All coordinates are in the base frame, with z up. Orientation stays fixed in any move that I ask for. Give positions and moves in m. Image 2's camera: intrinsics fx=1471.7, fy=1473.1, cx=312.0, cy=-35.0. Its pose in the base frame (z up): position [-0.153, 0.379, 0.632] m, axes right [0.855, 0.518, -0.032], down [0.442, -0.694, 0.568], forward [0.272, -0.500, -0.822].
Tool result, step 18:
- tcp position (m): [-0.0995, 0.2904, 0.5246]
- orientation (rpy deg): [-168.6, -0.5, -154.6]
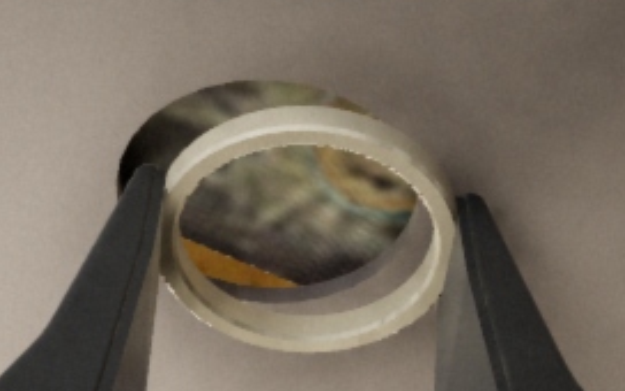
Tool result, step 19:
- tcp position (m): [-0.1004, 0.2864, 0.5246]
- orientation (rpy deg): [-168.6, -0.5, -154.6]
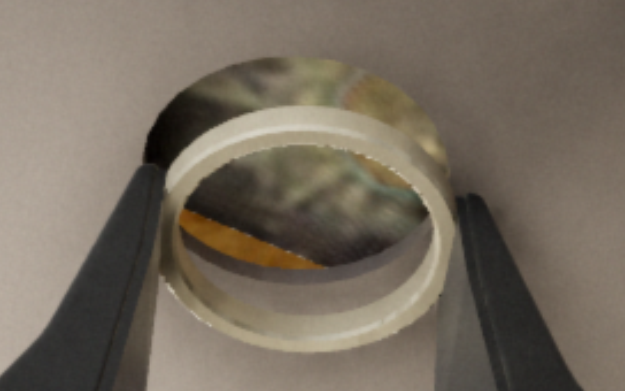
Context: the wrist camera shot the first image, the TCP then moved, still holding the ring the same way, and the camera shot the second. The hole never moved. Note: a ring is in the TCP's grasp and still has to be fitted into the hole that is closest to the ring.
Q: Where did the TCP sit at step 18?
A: [-0.0995, 0.2904, 0.5246]
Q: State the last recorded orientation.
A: [-168.6, -0.5, -154.6]
